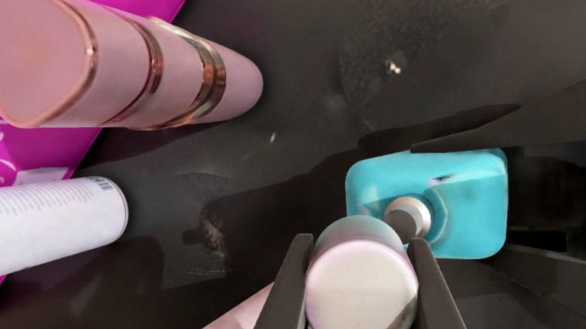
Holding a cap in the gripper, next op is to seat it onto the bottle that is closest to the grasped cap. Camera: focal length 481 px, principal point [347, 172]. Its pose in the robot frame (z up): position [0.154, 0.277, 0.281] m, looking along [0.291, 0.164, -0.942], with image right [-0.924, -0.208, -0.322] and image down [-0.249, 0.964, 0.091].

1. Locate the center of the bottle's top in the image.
[398, 227]
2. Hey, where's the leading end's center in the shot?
[358, 261]
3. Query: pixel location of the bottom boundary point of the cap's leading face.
[358, 306]
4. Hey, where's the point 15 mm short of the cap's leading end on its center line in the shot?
[360, 282]
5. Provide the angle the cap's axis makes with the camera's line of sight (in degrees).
16
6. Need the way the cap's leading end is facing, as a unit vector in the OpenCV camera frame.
[0.01, -0.09, 1.00]
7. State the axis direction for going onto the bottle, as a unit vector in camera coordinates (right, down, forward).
[0.32, -0.09, 0.94]
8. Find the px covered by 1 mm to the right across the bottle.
3.6
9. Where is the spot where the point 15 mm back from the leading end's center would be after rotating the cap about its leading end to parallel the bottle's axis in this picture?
[336, 281]
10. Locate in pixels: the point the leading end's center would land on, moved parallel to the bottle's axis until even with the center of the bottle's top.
[386, 236]
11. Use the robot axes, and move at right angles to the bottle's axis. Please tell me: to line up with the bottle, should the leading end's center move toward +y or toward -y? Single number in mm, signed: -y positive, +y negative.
3.4
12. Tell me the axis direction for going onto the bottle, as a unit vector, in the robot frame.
[0.00, 0.00, -1.00]
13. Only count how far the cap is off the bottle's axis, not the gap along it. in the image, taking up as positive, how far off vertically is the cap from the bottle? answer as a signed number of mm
-2.8 mm
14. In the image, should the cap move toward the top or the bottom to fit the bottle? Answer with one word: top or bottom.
top
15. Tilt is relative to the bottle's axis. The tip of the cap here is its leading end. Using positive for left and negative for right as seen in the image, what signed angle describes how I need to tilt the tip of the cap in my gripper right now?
-18°
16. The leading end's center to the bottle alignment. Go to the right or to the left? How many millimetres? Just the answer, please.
3.2 mm right
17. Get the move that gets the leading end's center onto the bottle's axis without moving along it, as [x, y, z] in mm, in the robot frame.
[-2.6, -3.4, 0.0]
